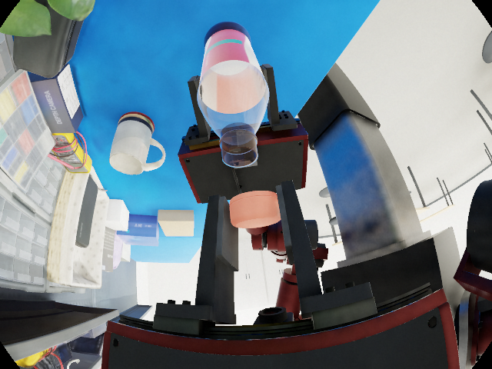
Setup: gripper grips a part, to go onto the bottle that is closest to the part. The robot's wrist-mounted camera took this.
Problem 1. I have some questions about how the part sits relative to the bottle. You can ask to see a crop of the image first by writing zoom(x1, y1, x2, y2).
zoom(180, 100, 330, 250)
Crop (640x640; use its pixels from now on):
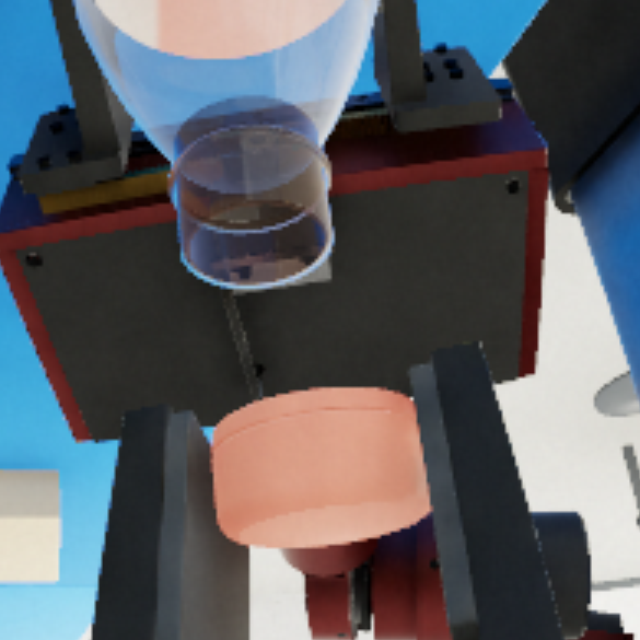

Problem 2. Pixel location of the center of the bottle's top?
(257, 247)

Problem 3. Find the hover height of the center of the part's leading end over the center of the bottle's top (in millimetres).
34

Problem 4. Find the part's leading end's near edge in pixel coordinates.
(313, 385)

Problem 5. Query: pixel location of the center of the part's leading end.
(316, 424)

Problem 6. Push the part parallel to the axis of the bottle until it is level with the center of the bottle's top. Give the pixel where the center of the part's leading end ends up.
(287, 227)

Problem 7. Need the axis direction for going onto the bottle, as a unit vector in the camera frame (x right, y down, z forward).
[-0.11, -0.88, 0.46]

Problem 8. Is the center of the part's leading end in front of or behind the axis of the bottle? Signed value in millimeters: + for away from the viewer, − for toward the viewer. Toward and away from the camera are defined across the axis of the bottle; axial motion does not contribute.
-4

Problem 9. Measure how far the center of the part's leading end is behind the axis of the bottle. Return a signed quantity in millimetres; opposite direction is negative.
-4

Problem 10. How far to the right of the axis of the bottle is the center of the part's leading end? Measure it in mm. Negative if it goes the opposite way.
+5

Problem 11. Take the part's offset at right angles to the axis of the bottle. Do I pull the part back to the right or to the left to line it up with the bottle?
left

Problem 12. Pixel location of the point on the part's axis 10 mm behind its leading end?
(325, 492)
